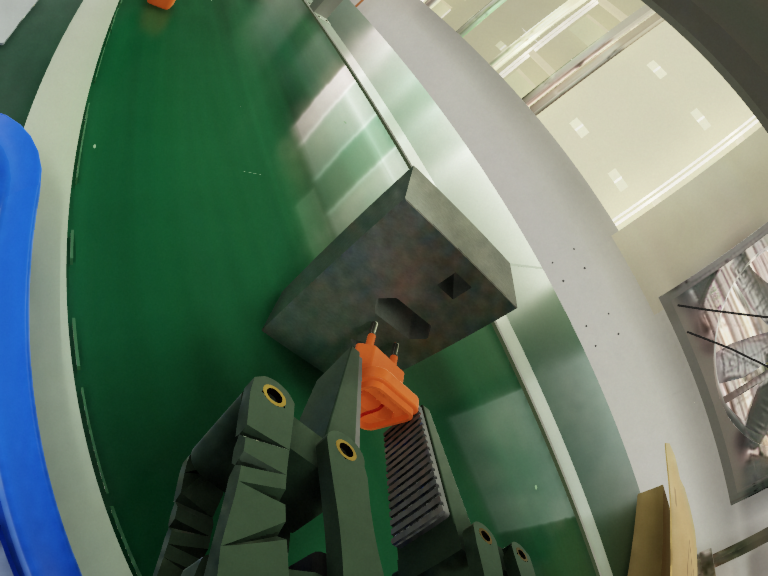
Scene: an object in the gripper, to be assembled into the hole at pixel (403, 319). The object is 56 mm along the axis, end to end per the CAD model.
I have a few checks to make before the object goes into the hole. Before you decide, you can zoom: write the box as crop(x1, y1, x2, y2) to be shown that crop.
crop(280, 270, 470, 460)
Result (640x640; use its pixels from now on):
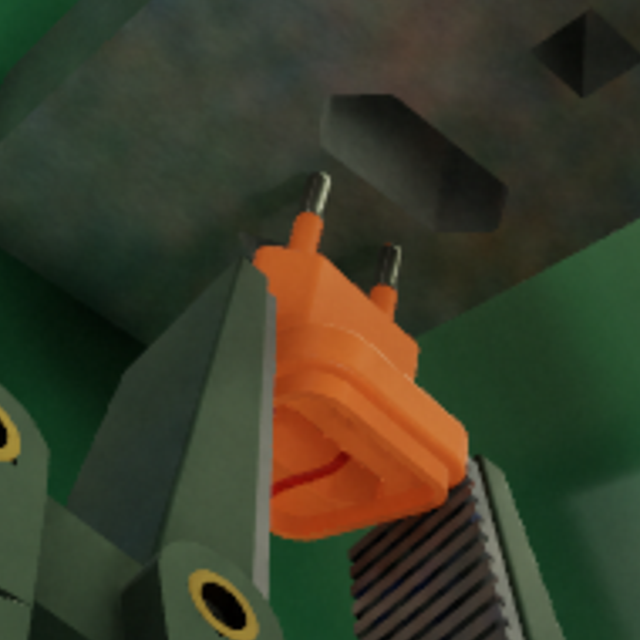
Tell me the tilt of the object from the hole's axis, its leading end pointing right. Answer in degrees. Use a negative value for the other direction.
-0.6
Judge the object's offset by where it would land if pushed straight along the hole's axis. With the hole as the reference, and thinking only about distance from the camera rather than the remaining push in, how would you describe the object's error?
Further from the camera than the target
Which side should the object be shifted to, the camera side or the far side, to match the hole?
The camera side, 10.3 mm.
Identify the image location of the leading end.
[356, 214]
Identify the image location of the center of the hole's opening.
[414, 166]
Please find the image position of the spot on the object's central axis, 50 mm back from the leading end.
[297, 499]
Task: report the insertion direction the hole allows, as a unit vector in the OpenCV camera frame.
[0.16, -0.64, 0.75]
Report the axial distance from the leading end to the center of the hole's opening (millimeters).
2.1 mm
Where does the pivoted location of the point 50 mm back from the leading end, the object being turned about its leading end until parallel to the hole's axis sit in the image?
[292, 503]
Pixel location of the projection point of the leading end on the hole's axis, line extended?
[412, 177]
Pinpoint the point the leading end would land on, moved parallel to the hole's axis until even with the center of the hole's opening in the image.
[358, 204]
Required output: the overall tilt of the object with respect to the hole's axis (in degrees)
1.6 degrees
